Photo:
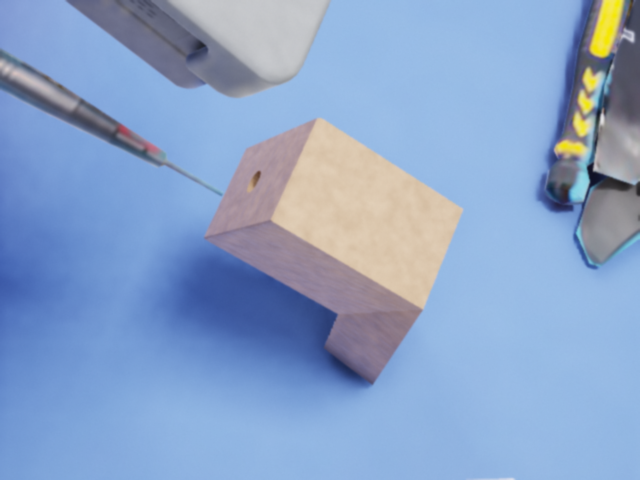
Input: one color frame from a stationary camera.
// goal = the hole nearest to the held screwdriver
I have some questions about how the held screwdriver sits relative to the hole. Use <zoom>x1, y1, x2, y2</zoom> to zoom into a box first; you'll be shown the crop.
<zoom>150, 120, 290, 260</zoom>
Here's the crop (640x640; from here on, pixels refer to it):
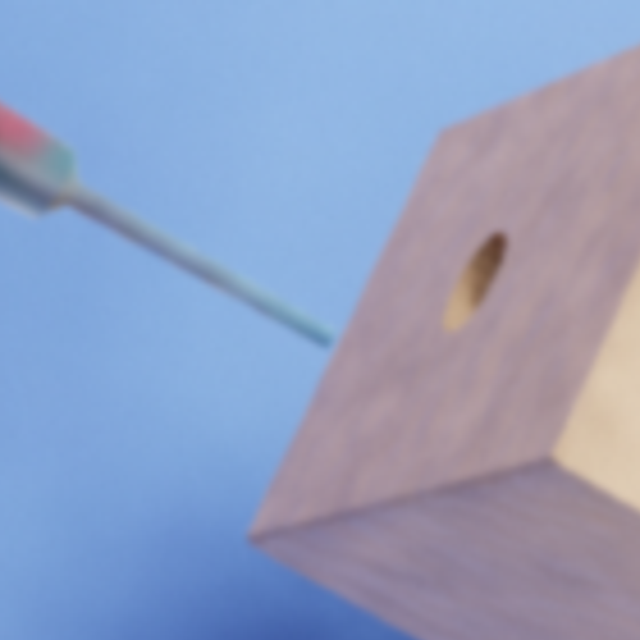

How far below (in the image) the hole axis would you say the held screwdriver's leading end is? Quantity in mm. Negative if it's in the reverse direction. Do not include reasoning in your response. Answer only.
7

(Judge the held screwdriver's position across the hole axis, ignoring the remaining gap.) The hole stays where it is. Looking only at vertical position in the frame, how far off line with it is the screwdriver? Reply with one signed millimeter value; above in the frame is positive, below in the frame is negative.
-7 mm

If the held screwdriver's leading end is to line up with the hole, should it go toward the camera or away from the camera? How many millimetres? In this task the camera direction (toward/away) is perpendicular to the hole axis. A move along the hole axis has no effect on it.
toward, 1 mm

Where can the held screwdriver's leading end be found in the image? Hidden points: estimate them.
[331, 339]

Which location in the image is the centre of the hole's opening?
[475, 281]

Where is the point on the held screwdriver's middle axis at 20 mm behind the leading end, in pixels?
[44, 178]

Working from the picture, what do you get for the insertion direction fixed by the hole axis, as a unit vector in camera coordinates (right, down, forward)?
[0.80, 0.47, 0.36]

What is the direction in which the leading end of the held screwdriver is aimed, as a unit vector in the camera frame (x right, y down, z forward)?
[0.81, 0.46, 0.36]

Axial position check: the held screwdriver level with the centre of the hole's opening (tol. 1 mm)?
no

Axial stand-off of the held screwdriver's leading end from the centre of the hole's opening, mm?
6 mm

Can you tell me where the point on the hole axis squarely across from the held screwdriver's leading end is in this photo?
[397, 235]

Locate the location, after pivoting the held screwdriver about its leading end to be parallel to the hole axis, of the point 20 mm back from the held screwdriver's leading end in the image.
[46, 174]

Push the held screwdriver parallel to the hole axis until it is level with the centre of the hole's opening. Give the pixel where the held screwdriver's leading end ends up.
[408, 385]
